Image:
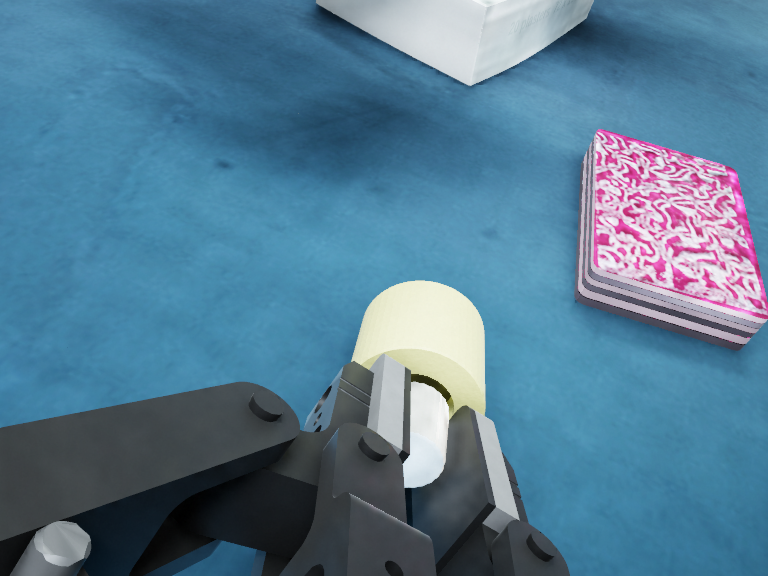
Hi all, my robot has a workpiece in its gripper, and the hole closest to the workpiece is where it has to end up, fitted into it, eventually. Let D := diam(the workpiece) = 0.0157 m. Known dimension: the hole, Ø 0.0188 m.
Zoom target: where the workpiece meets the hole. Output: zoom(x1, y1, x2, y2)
zoom(280, 310, 480, 510)
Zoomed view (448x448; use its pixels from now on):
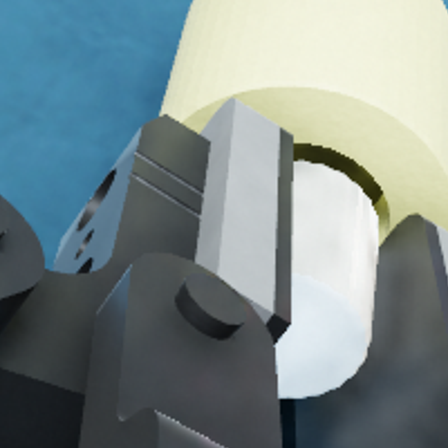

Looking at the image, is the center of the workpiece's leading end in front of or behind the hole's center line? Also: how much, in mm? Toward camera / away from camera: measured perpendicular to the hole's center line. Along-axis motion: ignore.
In front, 2.7 mm

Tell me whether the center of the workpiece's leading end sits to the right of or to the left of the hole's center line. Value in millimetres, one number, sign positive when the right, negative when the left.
+0.2

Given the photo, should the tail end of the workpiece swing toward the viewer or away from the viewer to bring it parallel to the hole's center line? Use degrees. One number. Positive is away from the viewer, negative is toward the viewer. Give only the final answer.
0
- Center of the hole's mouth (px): [297, 217]
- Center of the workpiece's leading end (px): [299, 223]
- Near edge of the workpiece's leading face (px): [307, 159]
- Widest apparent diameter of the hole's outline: 185 px
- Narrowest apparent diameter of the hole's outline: 144 px
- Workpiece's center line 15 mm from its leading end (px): [283, 327]
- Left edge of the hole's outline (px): [206, 204]
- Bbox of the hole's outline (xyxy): [206, 142, 390, 287]
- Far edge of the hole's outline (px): [289, 287]
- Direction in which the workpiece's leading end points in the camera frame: [0.13, -0.48, 0.87]
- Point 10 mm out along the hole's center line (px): [289, 282]
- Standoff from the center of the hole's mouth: 4.2 mm
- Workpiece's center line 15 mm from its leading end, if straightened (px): [285, 328]
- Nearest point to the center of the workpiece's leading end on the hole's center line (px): [294, 243]
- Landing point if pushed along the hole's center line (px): [302, 197]
